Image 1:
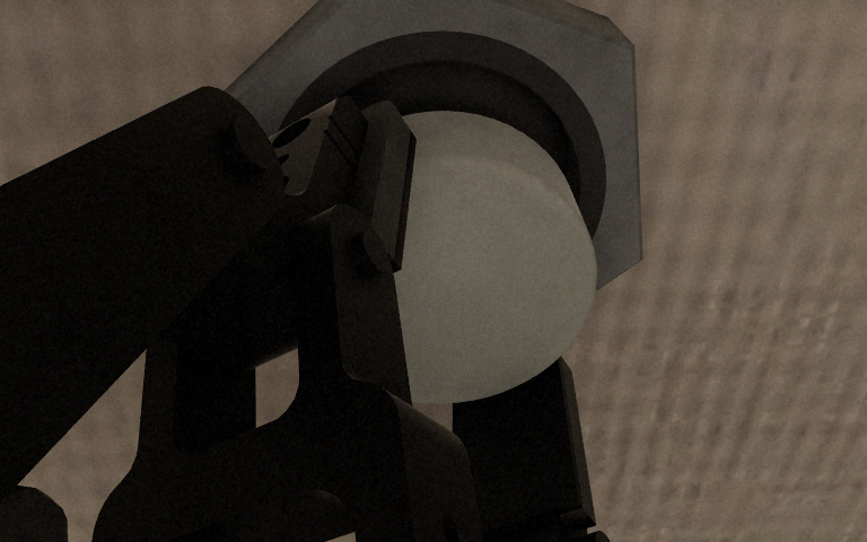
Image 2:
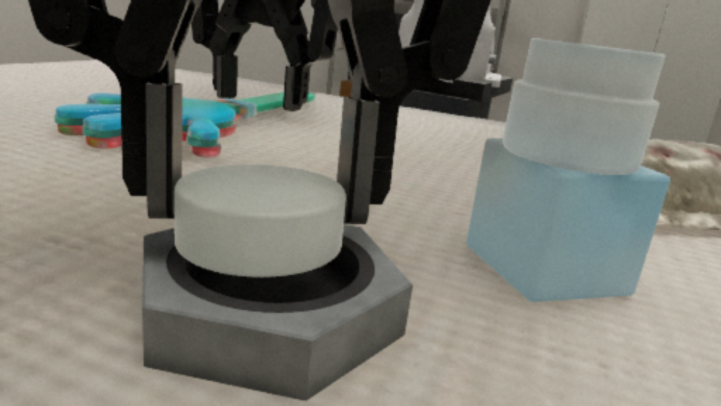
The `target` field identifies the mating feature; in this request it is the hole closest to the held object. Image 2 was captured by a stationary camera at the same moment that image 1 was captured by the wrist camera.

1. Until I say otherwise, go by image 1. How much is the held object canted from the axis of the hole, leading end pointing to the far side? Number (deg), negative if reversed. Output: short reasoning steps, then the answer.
Leading end at (440, 237)
10 mm back along its center line: (443, 268)
If it were straight, that would be at (444, 266)
The difference has a component of 1.2 px to the far side
At about 4.83 px/mm, that's 1.2 / 4.83 = 0.2 mm
Its tail end leans asin(0.2 / 10) = 1° that way, so its leading end points to the near side
Answer: -1
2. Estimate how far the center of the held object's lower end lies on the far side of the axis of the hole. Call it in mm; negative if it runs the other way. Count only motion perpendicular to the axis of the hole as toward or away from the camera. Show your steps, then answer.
Image 1: leading end at (440, 237), hole at (437, 201)
Image 2: leading end at (260, 241), hole at (274, 258)
Let g be the gap along the axis, d the offset away from image 1's camera, and s the offset to the right in image 1
s ≈ -0.5 mm
In image 1 it looks 6.5 mm out along the axis: 0.47 g + 0.88 d = 6.5
In image 2 it looks 5.0 mm out along the axis: 0.9 g + 0.15 d - 0.42 s = 5.0
Solving: g = 4.5 mm, d = 5.0 mm
Answer: 5.0
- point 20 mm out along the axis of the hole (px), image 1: (446, 259)
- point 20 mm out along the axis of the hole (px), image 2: (278, 197)
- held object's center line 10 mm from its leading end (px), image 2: (261, 211)
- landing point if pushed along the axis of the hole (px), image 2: (259, 254)
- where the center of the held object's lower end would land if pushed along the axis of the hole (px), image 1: (438, 225)
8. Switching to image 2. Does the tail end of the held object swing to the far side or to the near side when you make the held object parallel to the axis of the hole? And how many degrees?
1° to the near side
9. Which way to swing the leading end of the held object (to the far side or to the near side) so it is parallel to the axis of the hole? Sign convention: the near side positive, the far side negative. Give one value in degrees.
-1
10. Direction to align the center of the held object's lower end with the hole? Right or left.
right
